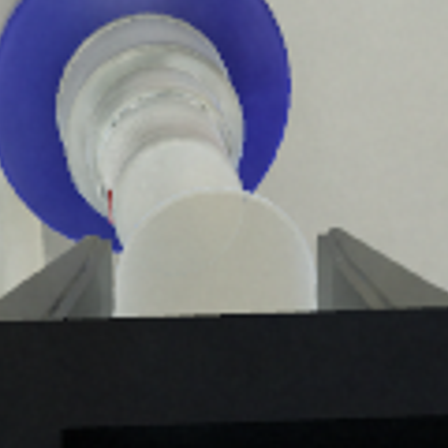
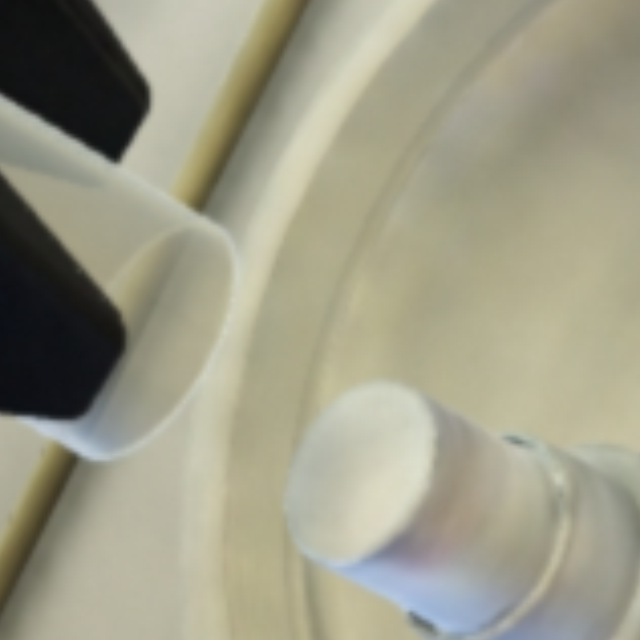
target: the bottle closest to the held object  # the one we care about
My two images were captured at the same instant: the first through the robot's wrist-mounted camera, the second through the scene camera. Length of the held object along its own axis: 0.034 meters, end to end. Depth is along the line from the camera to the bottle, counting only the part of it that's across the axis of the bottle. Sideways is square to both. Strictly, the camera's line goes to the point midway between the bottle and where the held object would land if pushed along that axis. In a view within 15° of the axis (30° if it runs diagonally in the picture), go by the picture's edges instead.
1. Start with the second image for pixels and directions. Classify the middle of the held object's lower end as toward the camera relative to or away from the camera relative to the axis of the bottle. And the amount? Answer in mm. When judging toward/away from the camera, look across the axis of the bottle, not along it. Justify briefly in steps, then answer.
The second image: leading end at [150, 340], bottle at [355, 469]
The first image: leading end at [215, 285], bottle at [179, 208]
Let g be the gap along the axis, d the offset away from the second image's camera, and s the offset downward in the second image
s ≈ -1.2 mm
In the second image it looks 20.1 mm out along the axis: 0.74 g + 0.68 d = 20.1
In the first image it looks 0.9 mm across the axis (right is positive): -0.87 d + 0.49 s = 0.9
Solving: g = 28.7 mm, d = -1.7 mm
=> toward, 1.7 mm
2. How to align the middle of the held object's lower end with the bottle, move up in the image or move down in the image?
down
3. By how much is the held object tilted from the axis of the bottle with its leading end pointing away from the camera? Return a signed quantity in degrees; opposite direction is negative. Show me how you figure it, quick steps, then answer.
Leading end at [150, 340]
10 mm back along its center line: [58, 286]
If it were straight, that would be at [68, 295]
The difference has a component of 14.6 px away from the camera
At about 7.7 px/mm, that's 14.6 / 7.7 = 1.9 mm
Its tail end leans asin(1.9 / 10) = 11° that way, so its leading end points toward the camera
=> -11
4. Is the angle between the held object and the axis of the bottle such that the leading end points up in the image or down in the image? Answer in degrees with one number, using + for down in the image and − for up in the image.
+2
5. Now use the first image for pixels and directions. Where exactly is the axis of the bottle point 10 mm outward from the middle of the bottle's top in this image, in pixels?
[190, 238]
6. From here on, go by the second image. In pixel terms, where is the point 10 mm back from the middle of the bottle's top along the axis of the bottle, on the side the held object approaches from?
[279, 427]
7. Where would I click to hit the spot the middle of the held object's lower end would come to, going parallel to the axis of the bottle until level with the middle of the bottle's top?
[373, 463]
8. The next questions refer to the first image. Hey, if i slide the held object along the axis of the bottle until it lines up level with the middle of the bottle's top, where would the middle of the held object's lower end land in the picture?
[181, 191]
